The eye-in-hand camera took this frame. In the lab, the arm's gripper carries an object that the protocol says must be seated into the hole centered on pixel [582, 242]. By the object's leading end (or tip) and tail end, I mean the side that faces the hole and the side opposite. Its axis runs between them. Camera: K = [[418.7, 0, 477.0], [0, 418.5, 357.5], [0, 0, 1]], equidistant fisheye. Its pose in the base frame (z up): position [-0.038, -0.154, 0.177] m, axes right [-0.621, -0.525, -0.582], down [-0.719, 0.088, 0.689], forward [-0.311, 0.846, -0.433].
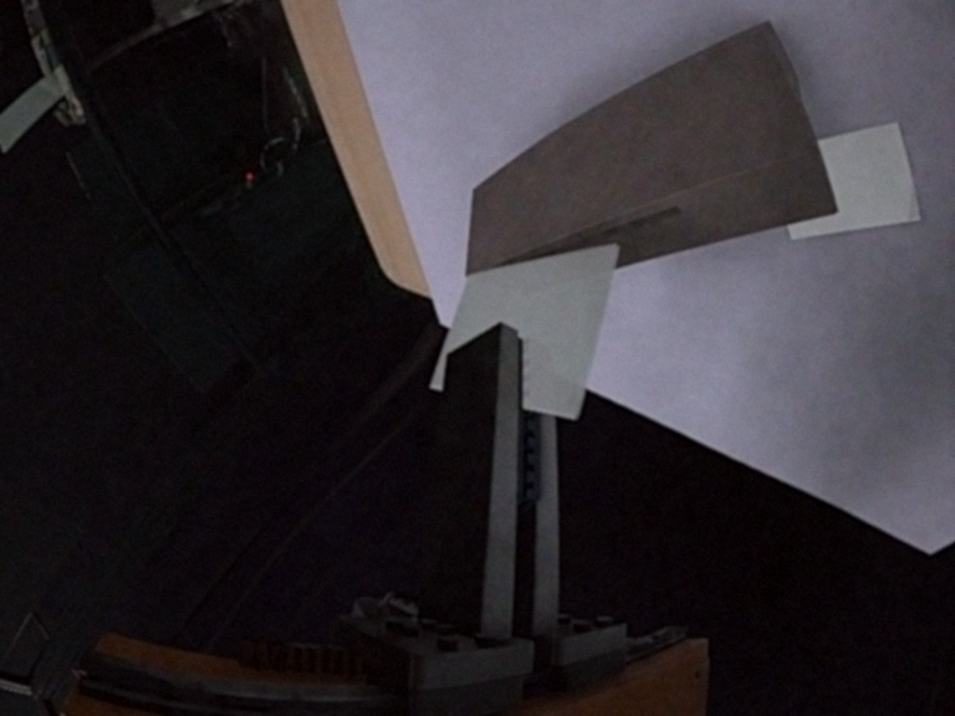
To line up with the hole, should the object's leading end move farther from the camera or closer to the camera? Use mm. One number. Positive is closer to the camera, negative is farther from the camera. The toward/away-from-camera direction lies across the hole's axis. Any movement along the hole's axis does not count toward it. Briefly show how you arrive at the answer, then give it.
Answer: Leading end at [530, 261], hole at [582, 242]
Gap along the axis ≈ 7.7 mm
Pushed straight in, it lands at [531, 237]
Its miss has a component of 4.3 px closer to the camera
Scale that way ≈ 1.46 px/mm
Offset = 4.3 / 1.46 = 2.9 mm
Final answer: -2.9
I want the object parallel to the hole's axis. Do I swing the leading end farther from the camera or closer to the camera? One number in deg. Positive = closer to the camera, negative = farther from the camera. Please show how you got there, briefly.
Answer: Leading end at [530, 261]
10 mm back along its center line: [520, 293]
If it were straight, that would be at [528, 295]
The difference has a component of 0.7 px closer to the camera
At about 1.13 px/mm, that's 0.7 / 1.13 = 0.6 mm
Its tail end leans asin(0.6 / 10) = 3° that way, so its leading end points farther from the camera
Final answer: 3
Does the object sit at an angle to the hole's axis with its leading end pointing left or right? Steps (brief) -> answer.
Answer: Leading end at [530, 261]
10 mm back along its center line: [520, 293]
If it were straight, that would be at [528, 295]
The difference has a component of 7.8 px left
At about 3.65 px/mm, that's 7.8 / 3.65 = 2.1 mm
Its tail end leans asin(2.1 / 10) = 12° that way, so its leading end points right
Final answer: right
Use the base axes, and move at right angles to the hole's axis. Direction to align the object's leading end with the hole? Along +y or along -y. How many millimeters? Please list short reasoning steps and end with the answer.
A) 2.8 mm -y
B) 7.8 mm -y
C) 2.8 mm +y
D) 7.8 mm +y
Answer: Move right ≈ 14.9 mm, along [-0.59, -0.67, -0.46]
Move farther from the camera ≈ 2.9 mm, along [-0.52, 0.75, -0.41]
y: 14.9 × -0.67 + 2.9 × 0.75 = -7.8 mm
Final answer: B
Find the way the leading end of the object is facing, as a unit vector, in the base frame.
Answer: [0.45, -0.10, -0.89]
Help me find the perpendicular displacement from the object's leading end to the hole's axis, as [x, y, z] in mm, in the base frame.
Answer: [-10.3, -7.7, -8.1]
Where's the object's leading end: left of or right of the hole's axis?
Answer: left
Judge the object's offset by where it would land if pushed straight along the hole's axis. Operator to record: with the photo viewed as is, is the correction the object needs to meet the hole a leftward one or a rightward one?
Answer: Rightward
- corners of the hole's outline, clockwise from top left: [506, 267], [675, 206], [684, 212], [515, 270]
